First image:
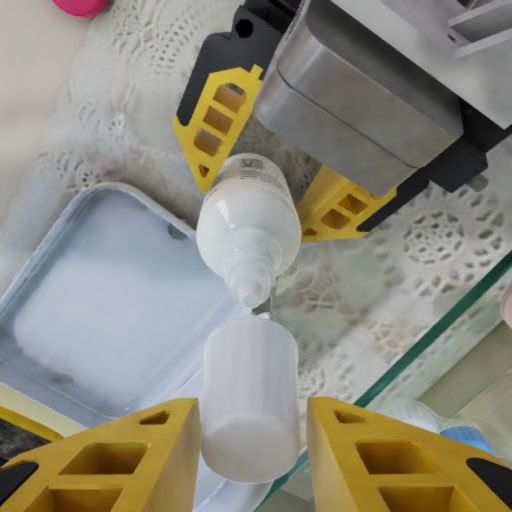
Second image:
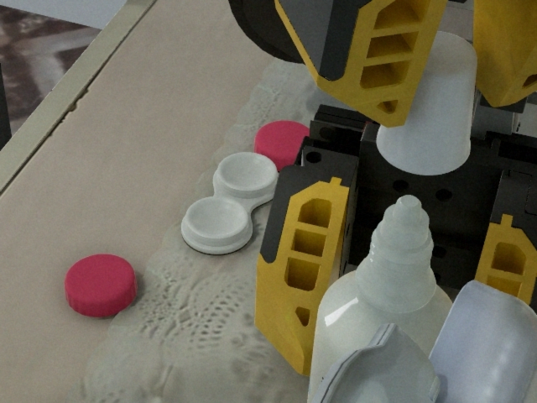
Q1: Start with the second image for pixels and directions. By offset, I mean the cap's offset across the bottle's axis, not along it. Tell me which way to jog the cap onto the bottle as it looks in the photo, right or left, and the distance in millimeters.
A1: Left, 1.3 millimeters

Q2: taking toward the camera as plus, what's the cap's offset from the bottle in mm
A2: +2.6 mm
